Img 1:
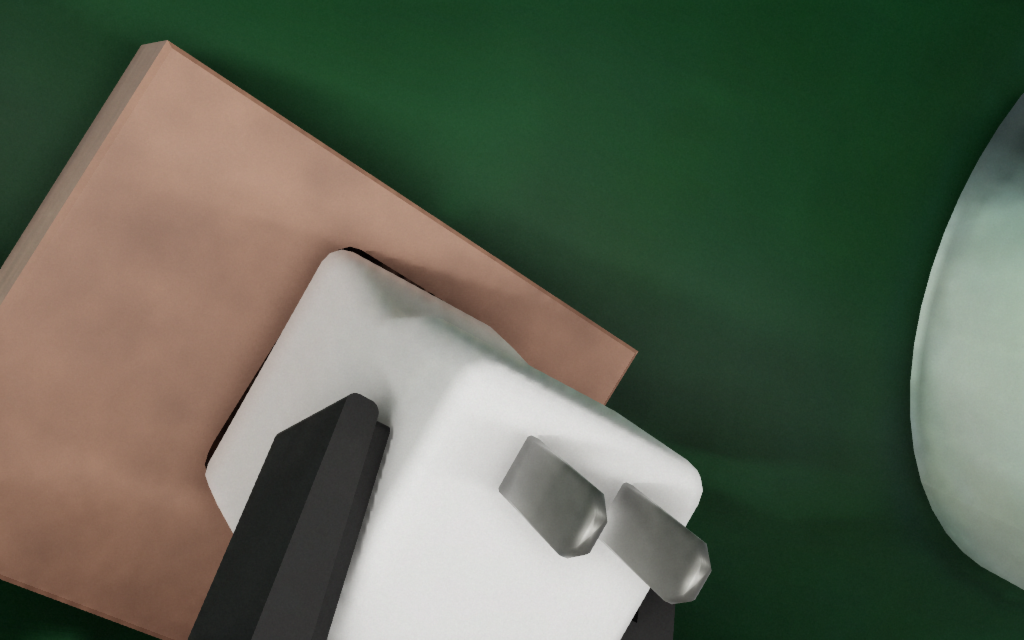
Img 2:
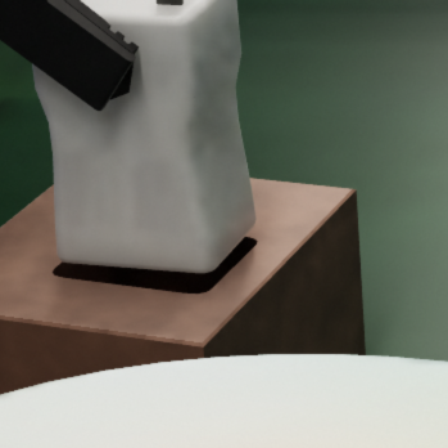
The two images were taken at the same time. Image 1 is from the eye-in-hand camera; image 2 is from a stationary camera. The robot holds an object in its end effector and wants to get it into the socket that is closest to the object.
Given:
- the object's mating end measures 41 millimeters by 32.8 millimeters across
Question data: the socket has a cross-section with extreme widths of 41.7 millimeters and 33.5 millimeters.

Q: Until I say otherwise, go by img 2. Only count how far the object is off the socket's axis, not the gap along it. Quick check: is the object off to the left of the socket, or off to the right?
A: It's off to the right.

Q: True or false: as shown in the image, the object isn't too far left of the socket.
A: True

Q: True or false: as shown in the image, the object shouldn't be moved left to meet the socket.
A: False

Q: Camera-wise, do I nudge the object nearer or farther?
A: nearer

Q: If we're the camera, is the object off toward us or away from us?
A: away from us

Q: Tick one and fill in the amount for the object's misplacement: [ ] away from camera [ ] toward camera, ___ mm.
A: Away from camera, 1 mm

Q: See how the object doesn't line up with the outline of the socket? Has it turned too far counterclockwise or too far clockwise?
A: counterclockwise

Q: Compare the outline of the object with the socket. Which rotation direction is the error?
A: Counterclockwise

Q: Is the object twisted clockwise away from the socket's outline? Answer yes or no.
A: No

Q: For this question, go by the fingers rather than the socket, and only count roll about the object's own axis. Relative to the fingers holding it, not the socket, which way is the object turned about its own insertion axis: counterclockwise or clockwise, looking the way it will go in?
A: Counterclockwise
